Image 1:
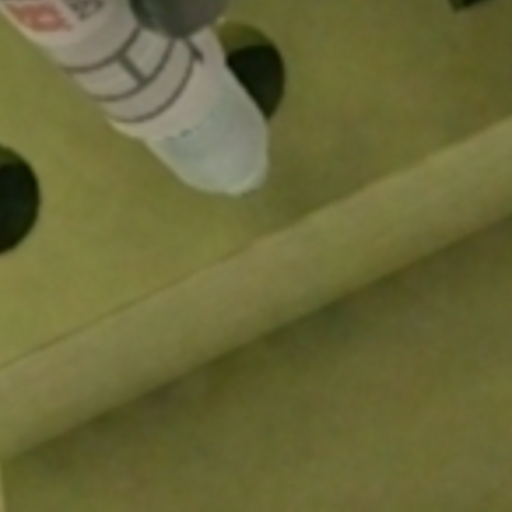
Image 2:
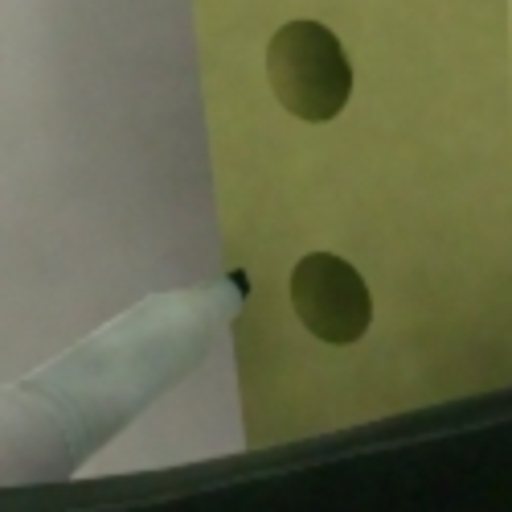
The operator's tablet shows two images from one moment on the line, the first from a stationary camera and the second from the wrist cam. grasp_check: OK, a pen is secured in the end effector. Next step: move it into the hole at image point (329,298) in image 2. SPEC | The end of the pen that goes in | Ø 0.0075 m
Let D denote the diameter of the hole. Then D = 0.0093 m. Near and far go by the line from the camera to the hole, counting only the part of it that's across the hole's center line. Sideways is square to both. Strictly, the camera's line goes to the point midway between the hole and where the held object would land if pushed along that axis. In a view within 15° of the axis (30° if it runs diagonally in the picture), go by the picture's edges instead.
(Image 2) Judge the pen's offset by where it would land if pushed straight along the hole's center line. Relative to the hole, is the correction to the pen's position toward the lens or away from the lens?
Toward the lens
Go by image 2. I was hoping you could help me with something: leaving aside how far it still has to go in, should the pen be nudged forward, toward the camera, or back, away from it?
forward
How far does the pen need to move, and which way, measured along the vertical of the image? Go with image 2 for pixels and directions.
5.6 mm toward the bottom
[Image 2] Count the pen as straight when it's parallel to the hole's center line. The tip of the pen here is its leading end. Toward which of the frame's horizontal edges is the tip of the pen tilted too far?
Toward the top edge
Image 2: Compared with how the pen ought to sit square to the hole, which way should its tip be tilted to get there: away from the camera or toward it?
Toward it
